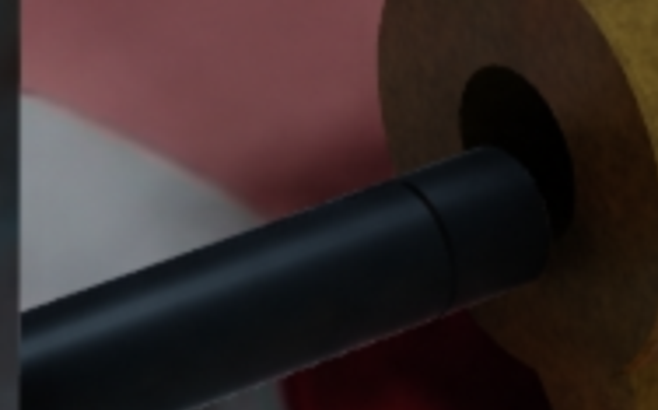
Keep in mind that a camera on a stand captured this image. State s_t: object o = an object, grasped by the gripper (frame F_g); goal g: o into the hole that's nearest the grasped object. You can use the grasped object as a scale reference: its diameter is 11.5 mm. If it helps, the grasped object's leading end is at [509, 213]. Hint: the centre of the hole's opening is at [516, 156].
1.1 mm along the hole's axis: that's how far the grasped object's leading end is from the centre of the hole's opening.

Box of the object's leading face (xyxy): [465, 143, 554, 282]
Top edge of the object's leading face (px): [484, 145]
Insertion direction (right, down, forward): [0.84, -0.31, 0.45]
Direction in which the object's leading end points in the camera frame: [0.83, -0.29, 0.47]
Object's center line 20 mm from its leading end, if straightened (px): [304, 292]
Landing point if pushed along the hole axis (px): [520, 209]

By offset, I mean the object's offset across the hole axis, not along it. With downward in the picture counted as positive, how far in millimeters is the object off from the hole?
+4.1 mm

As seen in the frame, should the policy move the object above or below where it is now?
Above

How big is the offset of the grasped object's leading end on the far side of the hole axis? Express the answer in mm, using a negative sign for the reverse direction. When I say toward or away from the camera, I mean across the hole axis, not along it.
2.3

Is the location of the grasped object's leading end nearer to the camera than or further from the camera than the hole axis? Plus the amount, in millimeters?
2.3 mm further

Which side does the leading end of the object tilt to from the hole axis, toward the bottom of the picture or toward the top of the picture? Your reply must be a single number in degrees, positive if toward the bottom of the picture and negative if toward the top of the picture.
0.6
